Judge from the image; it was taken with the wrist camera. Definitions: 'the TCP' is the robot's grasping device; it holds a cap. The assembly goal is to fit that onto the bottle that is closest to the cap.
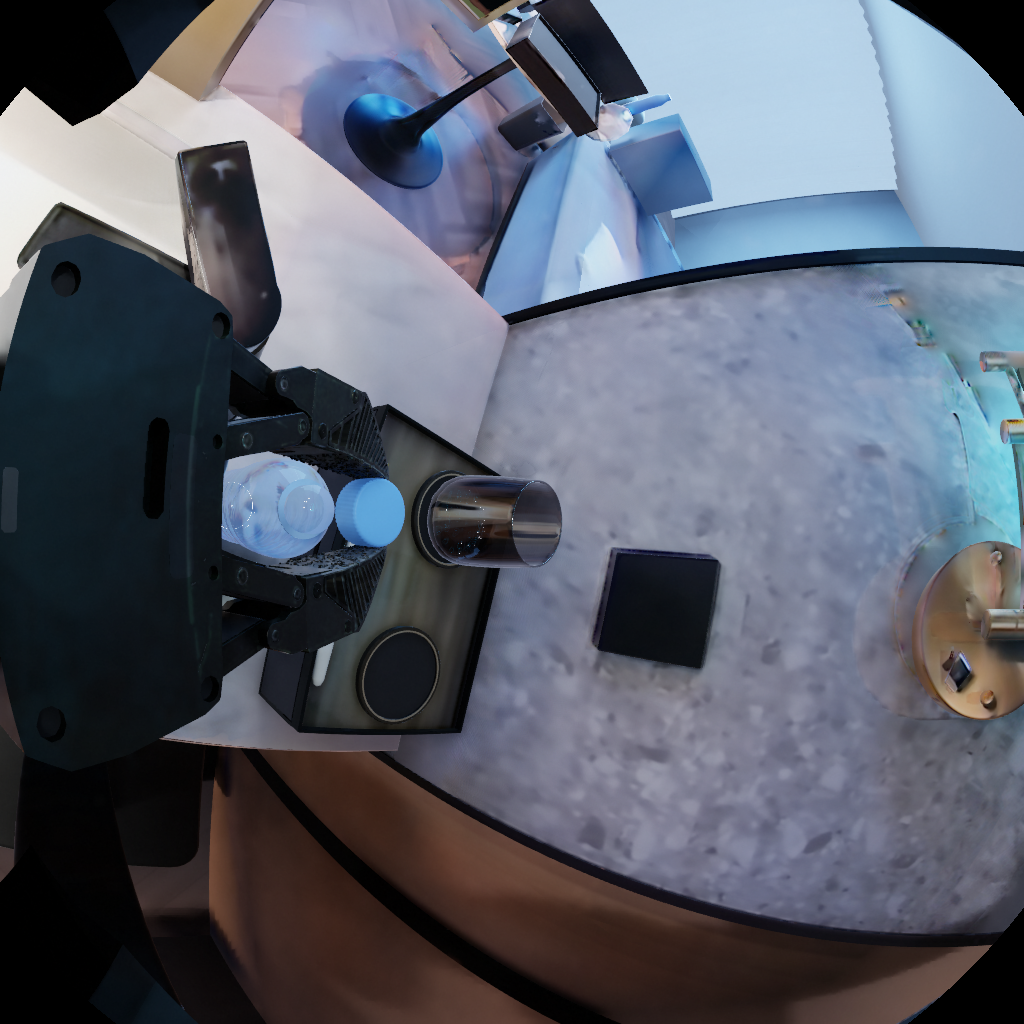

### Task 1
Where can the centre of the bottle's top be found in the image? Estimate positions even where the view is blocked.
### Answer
(313, 509)
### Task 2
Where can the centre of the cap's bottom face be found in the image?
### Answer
(361, 512)
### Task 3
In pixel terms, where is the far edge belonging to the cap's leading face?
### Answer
(386, 513)
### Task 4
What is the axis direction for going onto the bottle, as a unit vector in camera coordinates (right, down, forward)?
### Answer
[-0.78, -0.02, 0.63]
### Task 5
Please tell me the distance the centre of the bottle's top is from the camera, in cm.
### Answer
23.5 cm
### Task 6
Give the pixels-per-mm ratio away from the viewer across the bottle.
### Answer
1.7
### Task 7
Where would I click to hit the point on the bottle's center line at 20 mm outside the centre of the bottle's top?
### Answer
(331, 510)
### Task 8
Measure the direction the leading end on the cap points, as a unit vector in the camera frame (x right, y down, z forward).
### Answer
[-0.84, -0.01, 0.54]
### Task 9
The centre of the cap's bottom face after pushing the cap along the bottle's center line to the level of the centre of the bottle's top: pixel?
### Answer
(325, 510)
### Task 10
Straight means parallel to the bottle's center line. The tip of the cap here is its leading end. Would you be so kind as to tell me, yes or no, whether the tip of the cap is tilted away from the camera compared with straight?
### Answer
No
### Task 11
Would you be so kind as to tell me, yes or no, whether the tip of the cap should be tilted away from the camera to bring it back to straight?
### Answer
Yes
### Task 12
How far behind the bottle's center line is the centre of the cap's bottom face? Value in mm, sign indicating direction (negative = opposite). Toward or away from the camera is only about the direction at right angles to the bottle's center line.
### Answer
6.9
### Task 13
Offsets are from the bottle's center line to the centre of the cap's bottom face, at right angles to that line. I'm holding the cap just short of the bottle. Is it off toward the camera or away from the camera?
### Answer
It's off away from the camera.
